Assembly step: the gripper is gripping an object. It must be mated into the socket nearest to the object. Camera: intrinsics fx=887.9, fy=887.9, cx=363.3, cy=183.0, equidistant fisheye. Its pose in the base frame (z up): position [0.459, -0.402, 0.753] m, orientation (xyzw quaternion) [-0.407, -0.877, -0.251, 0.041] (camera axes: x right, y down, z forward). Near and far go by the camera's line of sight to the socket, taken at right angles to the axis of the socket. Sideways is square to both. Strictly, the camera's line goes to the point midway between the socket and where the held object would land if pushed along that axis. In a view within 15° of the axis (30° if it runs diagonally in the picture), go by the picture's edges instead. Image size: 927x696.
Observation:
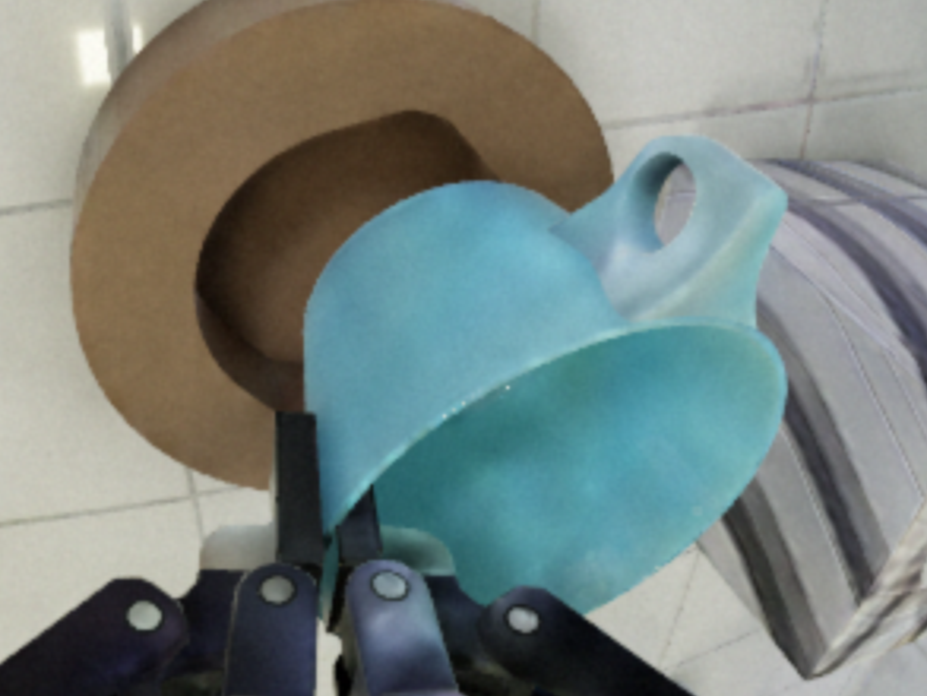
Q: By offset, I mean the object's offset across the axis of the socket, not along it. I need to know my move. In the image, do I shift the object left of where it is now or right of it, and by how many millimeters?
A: Left of it, 13.5 mm

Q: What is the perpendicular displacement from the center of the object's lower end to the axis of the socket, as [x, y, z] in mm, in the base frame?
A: [10.9, -10.0, 0.0]

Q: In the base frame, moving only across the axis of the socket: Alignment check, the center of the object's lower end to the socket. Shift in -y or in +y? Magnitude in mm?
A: 10.0 mm -y

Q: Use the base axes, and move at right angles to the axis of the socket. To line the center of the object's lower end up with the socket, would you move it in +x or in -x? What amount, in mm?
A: 10.9 mm +x

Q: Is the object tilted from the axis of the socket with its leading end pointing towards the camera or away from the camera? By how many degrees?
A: 8 degrees towards

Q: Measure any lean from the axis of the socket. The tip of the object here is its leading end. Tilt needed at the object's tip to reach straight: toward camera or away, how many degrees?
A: Away, 8°

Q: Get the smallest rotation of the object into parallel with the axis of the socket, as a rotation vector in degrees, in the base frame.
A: [7, -5, 0]
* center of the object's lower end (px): (442, 299)
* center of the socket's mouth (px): (364, 283)
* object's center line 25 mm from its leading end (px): (485, 372)
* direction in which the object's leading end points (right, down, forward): [-0.31, -0.53, 0.79]
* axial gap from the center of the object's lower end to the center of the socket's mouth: 13.9 mm
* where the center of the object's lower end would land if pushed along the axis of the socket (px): (422, 270)
